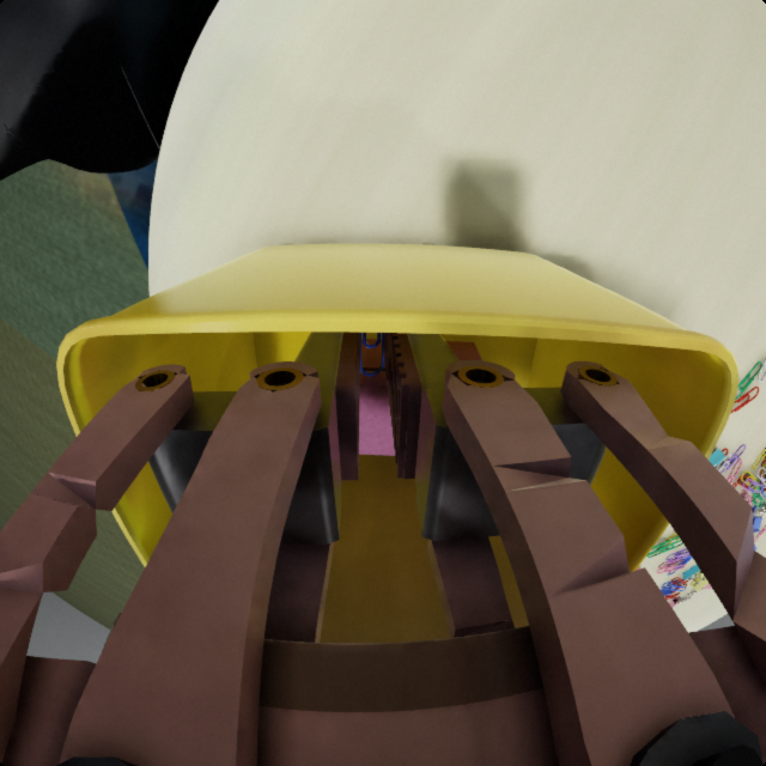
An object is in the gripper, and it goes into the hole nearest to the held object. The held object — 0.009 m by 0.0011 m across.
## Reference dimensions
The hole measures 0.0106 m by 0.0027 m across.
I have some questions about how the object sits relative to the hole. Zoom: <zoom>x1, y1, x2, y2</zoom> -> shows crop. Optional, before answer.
<zoom>310, 300, 430, 420</zoom>
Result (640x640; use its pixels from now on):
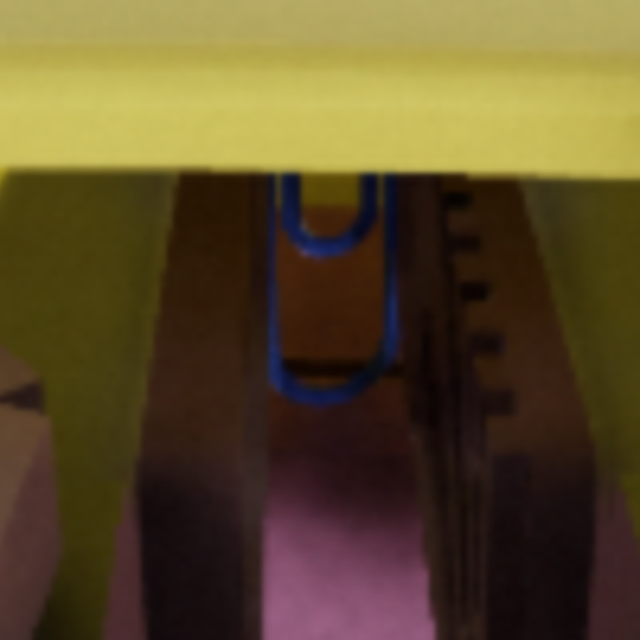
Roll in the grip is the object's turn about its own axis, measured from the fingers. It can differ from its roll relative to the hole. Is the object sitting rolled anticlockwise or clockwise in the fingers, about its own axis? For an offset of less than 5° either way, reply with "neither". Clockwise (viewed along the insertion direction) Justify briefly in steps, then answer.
Across its leading end, its midline runs from [279, 413] to [382, 394]
Square in the fingers, that would run from [276, 404] to [386, 403]
So it's rolled about 21° anticlockwise
Final answer: Anticlockwise
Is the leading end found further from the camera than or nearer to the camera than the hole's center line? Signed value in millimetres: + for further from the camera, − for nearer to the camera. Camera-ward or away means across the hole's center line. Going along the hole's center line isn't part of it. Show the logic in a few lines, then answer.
Leading end at [331, 404], hole at [337, 369]
Gap along the axis ≈ 1.3 mm
Pushed straight in, it lands at [331, 422]
Its miss has a component of 53.6 px nearer to the camera
Scale that way ≈ 7.34 px/mm
Offset = 53.6 / 7.34 = 7.3 mm
Final answer: -7.3
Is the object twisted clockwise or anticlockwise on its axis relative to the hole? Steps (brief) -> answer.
Across its leading end, its midline runs from [279, 413] to [382, 394]
Matched to the hole, that would run from [276, 402] to [386, 406]
So it's rolled about 26° anticlockwise
Final answer: Anticlockwise
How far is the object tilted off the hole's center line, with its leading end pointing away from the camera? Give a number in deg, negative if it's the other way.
0
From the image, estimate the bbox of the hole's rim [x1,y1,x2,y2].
[253, 358, 422, 380]
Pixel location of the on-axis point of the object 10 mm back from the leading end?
[331, 247]
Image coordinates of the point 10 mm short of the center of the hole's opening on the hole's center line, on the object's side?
[336, 221]
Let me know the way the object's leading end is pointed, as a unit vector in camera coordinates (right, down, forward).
[-0.01, 0.88, 0.47]
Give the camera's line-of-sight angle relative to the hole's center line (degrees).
64
